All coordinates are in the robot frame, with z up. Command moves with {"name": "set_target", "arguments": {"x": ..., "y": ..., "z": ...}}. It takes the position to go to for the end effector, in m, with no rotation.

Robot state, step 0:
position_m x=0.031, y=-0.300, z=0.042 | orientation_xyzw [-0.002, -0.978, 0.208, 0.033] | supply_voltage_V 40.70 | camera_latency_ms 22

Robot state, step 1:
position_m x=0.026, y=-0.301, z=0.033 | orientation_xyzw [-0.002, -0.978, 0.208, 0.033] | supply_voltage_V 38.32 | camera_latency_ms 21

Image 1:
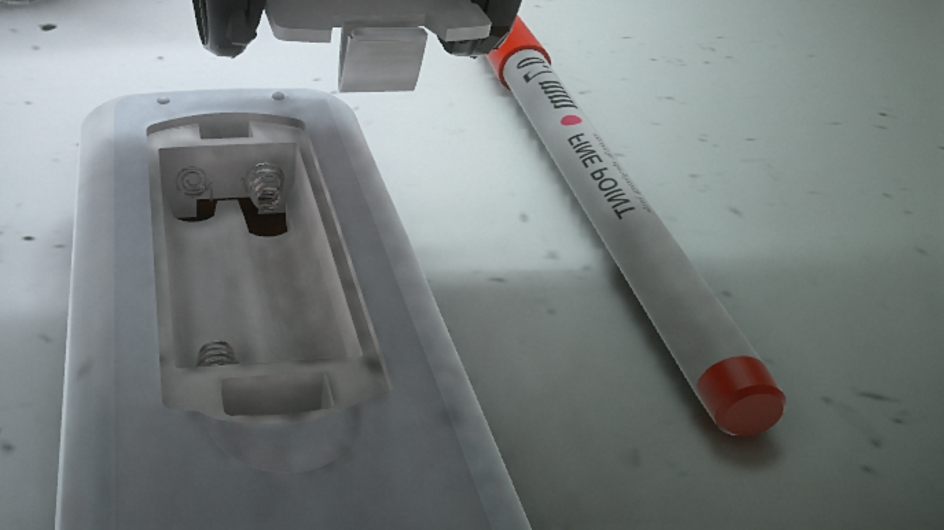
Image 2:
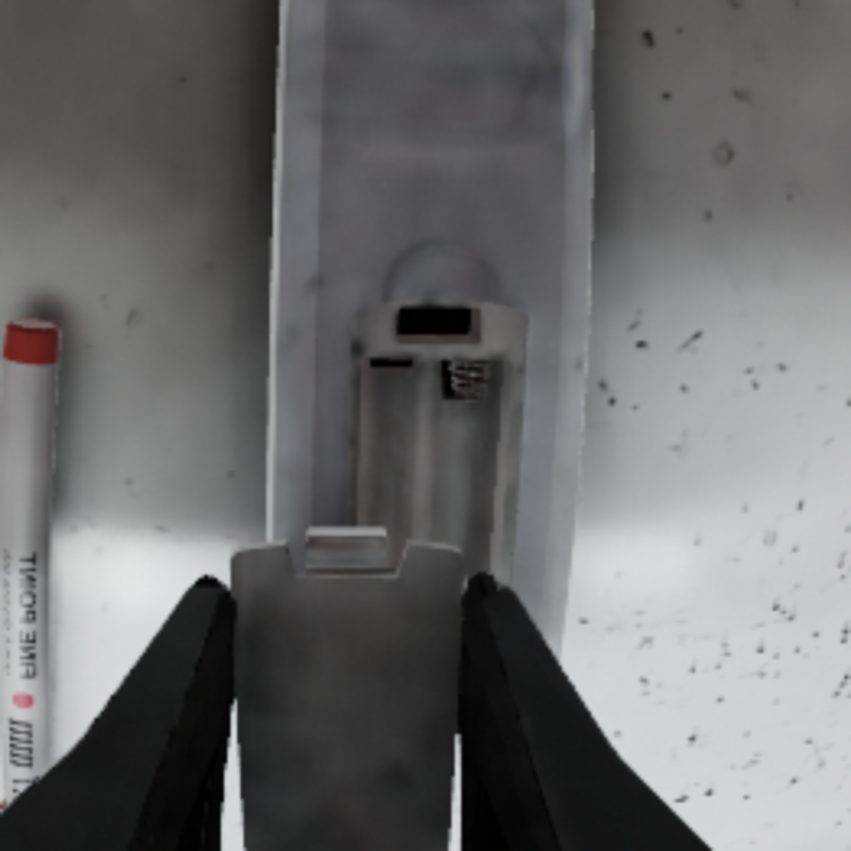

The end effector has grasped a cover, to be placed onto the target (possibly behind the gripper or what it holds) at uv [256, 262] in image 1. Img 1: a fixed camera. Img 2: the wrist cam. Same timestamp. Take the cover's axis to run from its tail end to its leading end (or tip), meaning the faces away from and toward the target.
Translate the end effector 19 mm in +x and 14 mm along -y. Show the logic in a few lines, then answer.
Now at x=0.026, y=-0.301, z=0.033
Move by x=0.019, y=-0.014, z=0.000
x: 0.026 + 0.019 = 0.045
y: -0.301 - 0.014 = -0.315
z: 0.033 + 0.000 = 0.033
=> {"name": "set_target", "arguments": {"x": 0.045, "y": -0.315, "z": 0.033}}

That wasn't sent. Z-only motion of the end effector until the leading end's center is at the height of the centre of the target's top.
{"name": "set_target", "arguments": {"x": 0.026, "y": -0.301, "z": 0.008}}
